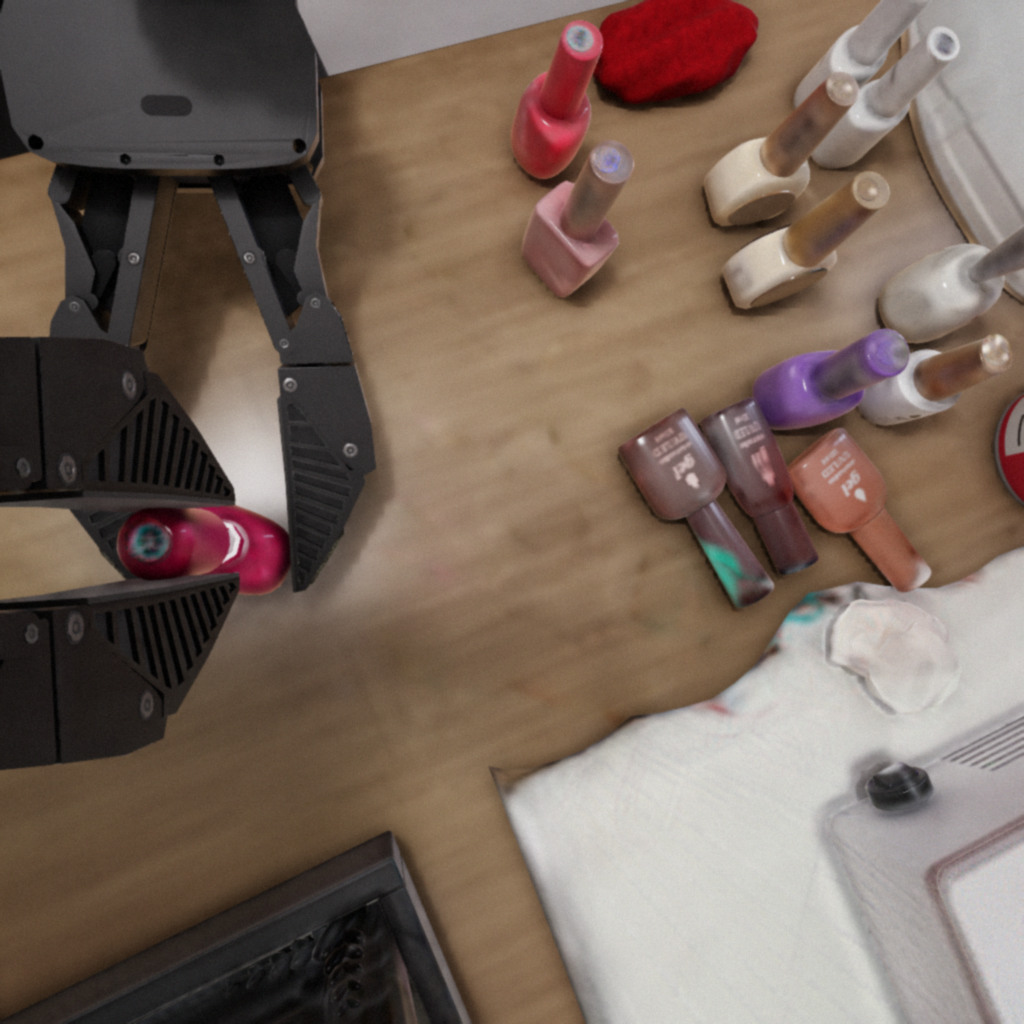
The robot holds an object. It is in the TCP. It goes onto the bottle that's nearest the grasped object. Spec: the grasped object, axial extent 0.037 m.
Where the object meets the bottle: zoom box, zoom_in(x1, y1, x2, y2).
zoom_in(120, 490, 280, 650)
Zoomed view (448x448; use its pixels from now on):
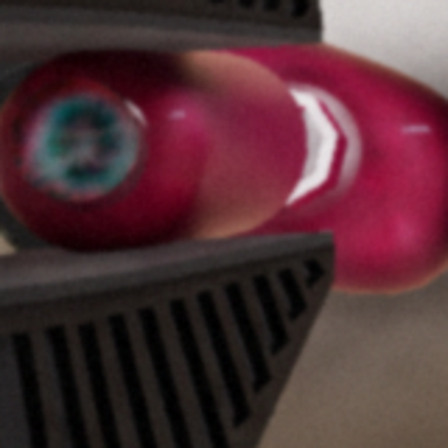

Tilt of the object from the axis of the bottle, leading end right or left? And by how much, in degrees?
5 degrees right

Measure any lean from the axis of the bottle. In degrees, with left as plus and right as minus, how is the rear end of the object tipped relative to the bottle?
+5°

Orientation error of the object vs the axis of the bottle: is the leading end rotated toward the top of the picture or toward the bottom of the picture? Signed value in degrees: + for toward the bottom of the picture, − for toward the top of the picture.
-5

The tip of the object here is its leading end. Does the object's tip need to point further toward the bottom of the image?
Yes

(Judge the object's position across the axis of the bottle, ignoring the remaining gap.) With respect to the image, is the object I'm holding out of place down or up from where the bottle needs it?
down

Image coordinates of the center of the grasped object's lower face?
[215, 144]

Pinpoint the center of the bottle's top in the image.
[274, 144]

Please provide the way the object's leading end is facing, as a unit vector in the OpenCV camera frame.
[-0.09, 0.02, 1.00]

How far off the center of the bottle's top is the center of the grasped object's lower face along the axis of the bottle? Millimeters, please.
Can't tell exactly when looking along the axis: about 14 to 42 mm. A side view would settle it.

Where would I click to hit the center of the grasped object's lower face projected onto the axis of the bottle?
[213, 121]

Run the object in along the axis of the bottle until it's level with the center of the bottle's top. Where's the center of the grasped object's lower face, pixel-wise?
[275, 165]
